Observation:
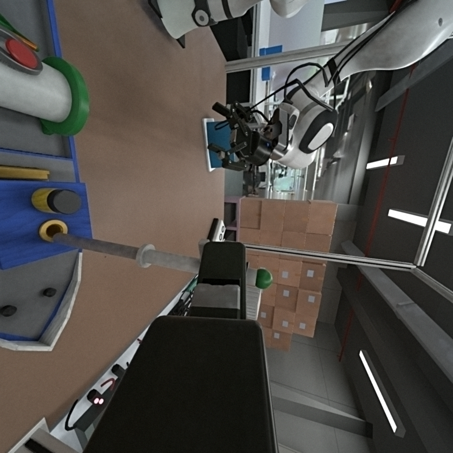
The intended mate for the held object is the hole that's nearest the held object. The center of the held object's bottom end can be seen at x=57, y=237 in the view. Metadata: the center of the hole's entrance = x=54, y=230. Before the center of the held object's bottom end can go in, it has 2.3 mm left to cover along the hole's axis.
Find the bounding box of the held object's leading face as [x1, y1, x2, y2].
[51, 232, 62, 242]
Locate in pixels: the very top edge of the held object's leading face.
x=58, y=232
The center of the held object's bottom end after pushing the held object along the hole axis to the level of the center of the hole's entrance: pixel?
x=54, y=237
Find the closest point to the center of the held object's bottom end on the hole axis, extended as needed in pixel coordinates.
x=57, y=231
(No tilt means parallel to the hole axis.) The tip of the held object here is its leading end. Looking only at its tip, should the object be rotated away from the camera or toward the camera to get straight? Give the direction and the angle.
Away from the camera, 5°
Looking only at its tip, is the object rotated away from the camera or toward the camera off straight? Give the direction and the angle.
Toward the camera, 5°
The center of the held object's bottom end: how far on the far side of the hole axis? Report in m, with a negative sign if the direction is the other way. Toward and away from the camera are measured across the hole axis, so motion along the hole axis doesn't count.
+0.001
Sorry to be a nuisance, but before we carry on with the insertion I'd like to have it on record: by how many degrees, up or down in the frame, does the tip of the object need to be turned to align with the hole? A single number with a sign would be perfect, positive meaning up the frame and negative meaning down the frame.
-2°
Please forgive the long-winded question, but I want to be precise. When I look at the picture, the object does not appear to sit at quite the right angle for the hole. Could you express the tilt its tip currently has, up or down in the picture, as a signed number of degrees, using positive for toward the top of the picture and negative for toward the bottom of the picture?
+2°
